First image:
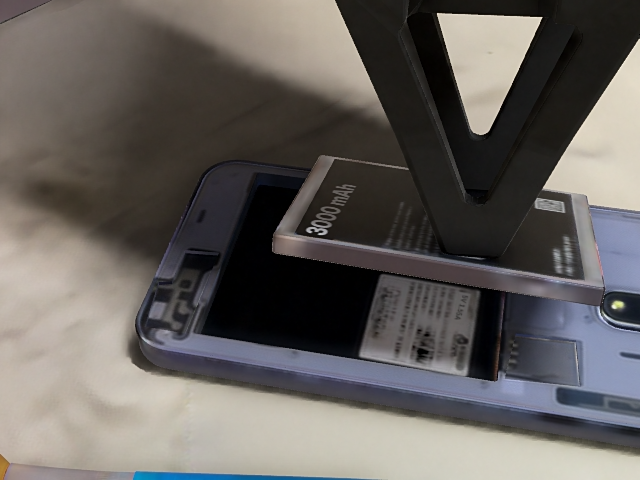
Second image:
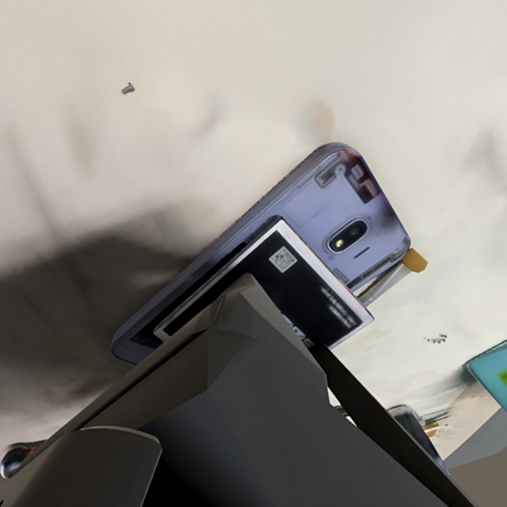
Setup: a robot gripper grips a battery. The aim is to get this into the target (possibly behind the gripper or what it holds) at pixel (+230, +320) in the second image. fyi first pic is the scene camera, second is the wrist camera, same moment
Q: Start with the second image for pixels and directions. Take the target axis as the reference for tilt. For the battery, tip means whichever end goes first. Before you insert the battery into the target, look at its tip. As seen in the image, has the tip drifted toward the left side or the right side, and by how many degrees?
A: The right side, 10 degrees
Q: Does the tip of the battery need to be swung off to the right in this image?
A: No.
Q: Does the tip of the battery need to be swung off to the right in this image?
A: No.
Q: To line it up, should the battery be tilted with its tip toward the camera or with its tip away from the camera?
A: Tilt it 19° with its tip toward the camera.
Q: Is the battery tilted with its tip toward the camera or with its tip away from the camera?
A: It's tilted 19° with its tip away from the camera.
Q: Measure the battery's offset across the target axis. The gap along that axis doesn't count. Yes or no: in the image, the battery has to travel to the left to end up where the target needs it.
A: Yes
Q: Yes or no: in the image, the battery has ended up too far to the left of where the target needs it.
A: No
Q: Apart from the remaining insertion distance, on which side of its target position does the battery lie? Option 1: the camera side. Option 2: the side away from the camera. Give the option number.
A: 1
